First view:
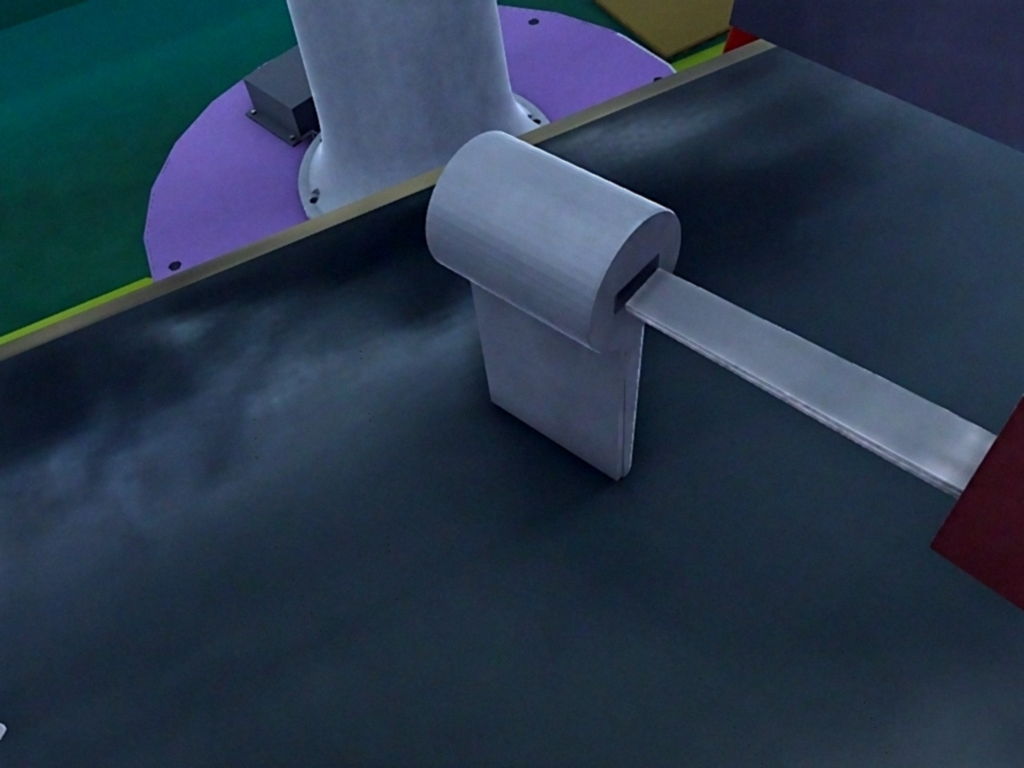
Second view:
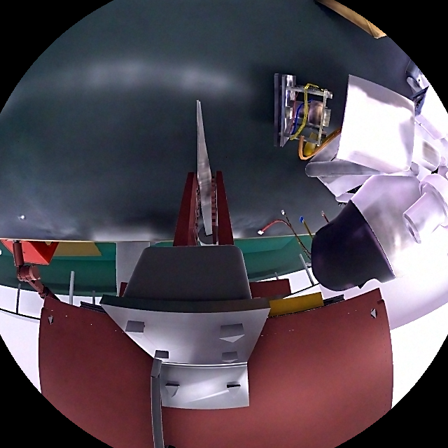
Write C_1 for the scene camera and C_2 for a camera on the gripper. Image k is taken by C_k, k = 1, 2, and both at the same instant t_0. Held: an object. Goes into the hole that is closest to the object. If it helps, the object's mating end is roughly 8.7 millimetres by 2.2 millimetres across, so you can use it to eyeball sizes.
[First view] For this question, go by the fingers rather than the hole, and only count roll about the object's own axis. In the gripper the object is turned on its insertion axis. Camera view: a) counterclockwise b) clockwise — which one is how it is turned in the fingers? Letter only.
a
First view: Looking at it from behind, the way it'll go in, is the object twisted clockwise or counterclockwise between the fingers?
counterclockwise
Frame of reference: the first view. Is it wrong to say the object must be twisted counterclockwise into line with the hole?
Yes
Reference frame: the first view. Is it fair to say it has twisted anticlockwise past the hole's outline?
Yes
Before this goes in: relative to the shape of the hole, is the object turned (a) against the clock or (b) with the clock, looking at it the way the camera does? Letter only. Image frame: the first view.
a
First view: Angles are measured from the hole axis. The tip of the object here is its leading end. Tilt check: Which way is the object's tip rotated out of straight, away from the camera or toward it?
The tip is rotated 5° away from the camera.
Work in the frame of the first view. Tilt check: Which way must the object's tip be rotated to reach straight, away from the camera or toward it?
The tip must be rotated 5° toward the camera.
